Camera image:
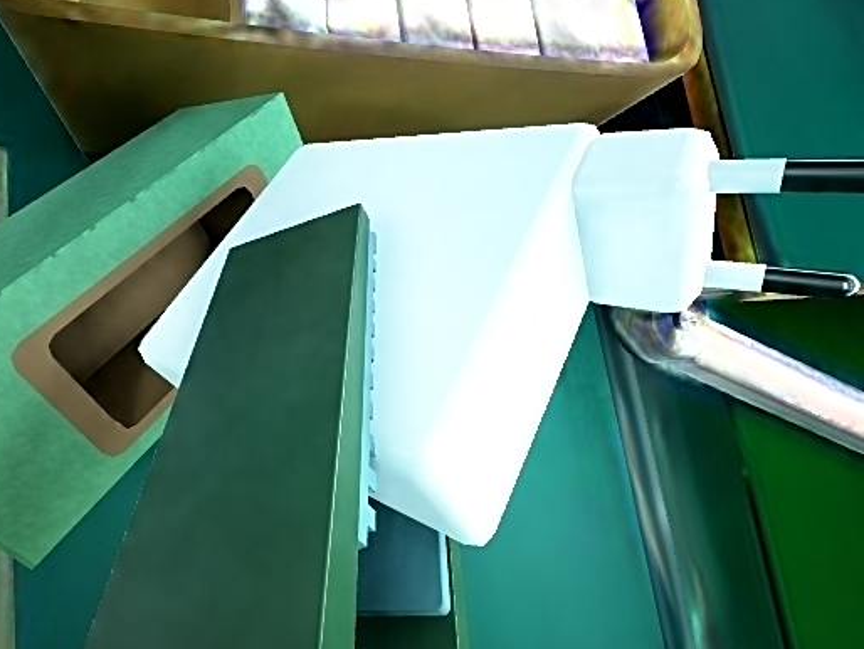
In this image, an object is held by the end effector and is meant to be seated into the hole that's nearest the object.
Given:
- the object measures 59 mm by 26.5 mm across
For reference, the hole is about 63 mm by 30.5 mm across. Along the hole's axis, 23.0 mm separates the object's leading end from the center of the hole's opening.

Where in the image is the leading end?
(255, 275)

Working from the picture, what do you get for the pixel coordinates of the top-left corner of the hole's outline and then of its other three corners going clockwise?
(41, 345), (245, 181), (290, 272), (127, 434)

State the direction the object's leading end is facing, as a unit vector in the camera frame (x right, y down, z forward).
[-0.74, -0.16, 0.66]

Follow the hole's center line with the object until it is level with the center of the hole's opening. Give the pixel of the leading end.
(196, 264)

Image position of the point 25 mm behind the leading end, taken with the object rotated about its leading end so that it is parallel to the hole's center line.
(341, 292)

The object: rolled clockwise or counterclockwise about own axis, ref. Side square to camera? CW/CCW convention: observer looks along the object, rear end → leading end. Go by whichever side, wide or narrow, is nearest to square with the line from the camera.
Clockwise

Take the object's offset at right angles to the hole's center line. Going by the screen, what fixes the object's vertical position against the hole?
Bring it lower

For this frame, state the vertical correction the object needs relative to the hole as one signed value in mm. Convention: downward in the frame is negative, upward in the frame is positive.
-10 mm

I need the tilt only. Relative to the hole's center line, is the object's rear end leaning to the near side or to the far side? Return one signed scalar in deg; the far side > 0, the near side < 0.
0

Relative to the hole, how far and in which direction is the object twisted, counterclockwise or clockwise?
It's twisted 10° counterclockwise.

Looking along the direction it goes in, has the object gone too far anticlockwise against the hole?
Yes

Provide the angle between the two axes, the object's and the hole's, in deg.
1
